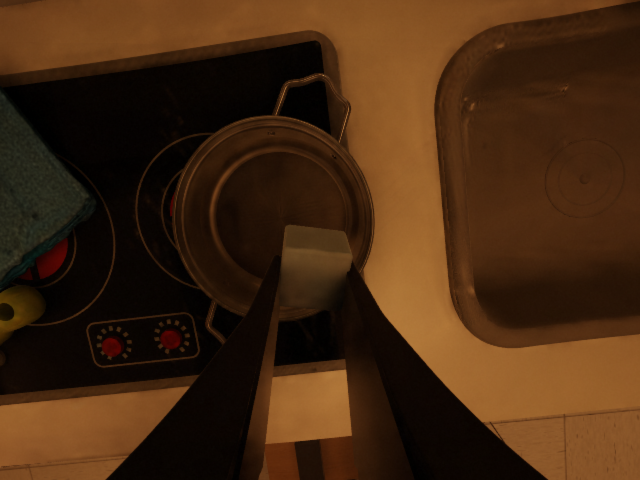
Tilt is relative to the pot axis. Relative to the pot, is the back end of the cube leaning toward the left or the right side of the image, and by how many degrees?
Toward the right side, 4 degrees
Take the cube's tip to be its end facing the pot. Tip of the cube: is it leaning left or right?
Left.
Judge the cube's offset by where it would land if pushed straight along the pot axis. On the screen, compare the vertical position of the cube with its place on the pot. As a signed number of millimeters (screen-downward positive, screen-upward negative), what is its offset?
+10 mm
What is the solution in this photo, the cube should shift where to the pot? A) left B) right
A
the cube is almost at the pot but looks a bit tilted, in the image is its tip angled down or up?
its tip is angled up.
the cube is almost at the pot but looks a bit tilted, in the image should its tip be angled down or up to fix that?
its tip should be angled down.
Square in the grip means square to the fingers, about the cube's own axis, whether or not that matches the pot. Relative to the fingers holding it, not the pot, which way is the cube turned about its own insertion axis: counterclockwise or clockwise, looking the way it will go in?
Clockwise
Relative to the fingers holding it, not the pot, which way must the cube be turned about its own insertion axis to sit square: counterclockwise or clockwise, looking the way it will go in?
Counterclockwise
